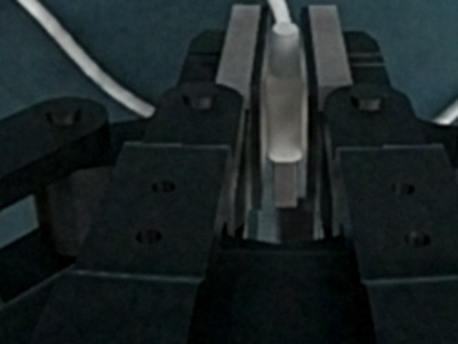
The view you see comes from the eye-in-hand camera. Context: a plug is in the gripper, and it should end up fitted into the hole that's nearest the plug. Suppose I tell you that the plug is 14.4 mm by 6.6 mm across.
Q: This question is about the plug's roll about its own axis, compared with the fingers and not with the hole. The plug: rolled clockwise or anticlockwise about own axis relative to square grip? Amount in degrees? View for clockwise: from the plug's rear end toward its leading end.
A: 2 degrees anticlockwise
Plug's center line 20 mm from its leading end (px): [284, 105]
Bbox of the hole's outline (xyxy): [277, 198, 318, 260]
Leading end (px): [284, 184]
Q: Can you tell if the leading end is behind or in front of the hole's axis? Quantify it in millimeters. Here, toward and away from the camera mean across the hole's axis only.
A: 0 mm
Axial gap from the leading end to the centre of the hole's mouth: 14 mm
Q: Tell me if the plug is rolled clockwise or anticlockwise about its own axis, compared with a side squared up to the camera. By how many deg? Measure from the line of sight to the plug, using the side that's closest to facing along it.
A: 2 degrees anticlockwise
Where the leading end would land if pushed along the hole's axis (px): [285, 228]
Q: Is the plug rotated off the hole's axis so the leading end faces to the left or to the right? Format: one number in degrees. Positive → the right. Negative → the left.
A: -1
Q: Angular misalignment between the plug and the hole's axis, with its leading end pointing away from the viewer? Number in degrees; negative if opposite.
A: -6
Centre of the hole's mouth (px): [297, 228]
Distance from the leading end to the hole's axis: 3 mm
